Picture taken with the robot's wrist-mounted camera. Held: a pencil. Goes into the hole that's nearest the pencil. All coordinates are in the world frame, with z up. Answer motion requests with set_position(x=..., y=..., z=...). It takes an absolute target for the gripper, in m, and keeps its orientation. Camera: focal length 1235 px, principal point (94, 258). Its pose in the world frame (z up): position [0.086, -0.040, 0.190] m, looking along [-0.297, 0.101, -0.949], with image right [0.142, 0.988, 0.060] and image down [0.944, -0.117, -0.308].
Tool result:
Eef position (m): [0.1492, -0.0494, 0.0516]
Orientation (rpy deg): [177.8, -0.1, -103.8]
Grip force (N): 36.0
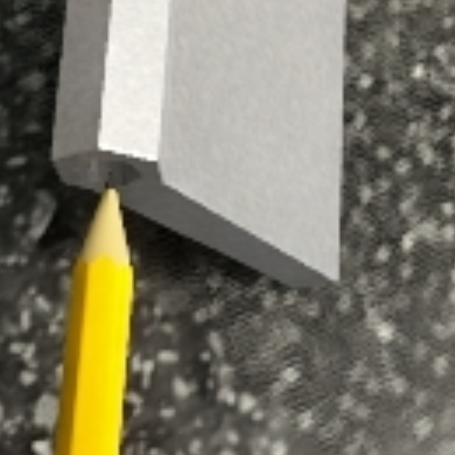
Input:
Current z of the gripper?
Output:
0.0516 m
